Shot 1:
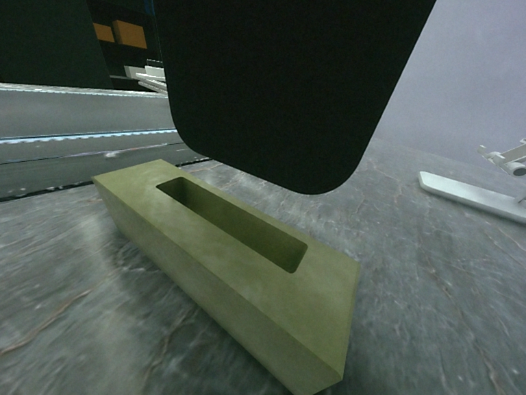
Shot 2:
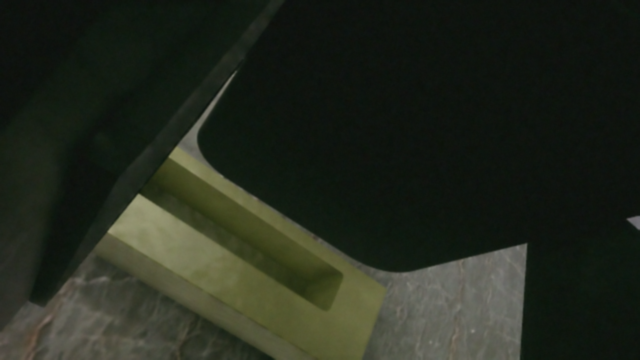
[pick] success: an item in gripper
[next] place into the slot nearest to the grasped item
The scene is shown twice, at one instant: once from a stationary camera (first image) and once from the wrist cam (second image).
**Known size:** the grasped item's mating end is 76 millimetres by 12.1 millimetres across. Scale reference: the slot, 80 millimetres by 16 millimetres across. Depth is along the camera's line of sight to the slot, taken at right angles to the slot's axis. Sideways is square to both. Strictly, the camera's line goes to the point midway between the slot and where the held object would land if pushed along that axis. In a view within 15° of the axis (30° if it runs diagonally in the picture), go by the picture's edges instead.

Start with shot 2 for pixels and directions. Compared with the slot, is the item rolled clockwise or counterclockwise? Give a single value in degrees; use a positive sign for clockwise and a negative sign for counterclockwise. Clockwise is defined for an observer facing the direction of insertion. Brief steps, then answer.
Across its leading end, its midline runs from (218, 154) to (369, 252)
Matched to the slot, that would run from (219, 152) to (368, 254)
So it's rolled about 2° counterclockwise
So: -2

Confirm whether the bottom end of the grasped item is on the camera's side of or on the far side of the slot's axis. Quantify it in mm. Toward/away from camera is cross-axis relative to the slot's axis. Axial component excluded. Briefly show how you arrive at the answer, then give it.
Shot 2: leading end at (297, 205), slot at (245, 234)
Shot 1: leading end at (247, 167), slot at (222, 212)
Let g be the gap along the axis, d the offset away from shot 2's camera, and s the offset downward in shot 2
s ≈ 0.2 mm
In shot 2 it looks 18.4 mm out along the axis: 0.39 g + 0.92 d = 18.4
In shot 1 it looks 18.2 mm out along the axis: 0.76 g + 0.19 d - 0.62 s = 18.2
Solving: g = 21.4 mm, d = 10.9 mm
So: Far side, 10.9 mm

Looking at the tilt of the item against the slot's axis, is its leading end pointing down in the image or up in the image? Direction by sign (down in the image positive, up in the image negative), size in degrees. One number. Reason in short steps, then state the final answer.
Leading end at (297, 205)
50 mm back along its center line: (390, 147)
If it were straight, that would be at (391, 151)
The difference has a component of 3.9 px up in the image
At about 4.33 px/mm, that's 3.9 / 4.33 = 0.9 mm
Its back end leans asin(0.9 / 50) = 1° that way, so its leading end points down in the image
So: 1
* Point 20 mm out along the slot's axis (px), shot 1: (221, 173)
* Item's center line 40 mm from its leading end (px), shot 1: (257, 36)
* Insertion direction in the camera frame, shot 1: [-0.13, 0.81, 0.57]
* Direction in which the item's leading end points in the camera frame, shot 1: [-0.12, 0.82, 0.55]
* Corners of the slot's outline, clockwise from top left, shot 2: (157, 149), (344, 274), (328, 314), (128, 187)
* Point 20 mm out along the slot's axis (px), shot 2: (268, 221)
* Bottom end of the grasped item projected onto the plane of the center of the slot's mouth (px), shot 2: (270, 220)
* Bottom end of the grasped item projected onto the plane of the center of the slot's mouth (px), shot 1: (243, 207)

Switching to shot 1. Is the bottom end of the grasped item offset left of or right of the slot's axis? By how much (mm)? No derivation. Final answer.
Right, 10.2 mm

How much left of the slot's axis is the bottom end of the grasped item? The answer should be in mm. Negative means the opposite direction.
-10.2
